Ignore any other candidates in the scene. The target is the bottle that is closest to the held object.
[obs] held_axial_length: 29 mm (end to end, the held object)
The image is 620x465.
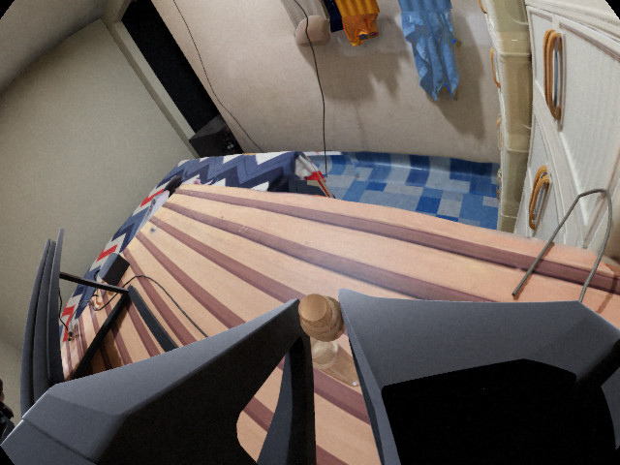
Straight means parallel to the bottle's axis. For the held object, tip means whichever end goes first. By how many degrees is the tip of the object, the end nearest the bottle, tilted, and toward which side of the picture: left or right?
11° to the left
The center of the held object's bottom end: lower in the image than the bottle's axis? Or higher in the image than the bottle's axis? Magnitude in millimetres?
6.0 mm higher
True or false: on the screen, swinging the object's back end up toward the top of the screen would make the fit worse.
False
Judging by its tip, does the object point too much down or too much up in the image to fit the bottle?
up
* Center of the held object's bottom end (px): (327, 322)
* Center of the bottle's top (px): (313, 345)
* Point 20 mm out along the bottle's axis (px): (289, 326)
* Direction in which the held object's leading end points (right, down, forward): [0.18, 0.45, 0.87]
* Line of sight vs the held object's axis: 10°
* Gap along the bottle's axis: 5.1 mm
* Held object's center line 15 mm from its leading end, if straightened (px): (311, 305)
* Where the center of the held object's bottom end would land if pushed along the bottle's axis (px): (331, 327)
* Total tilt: 19°
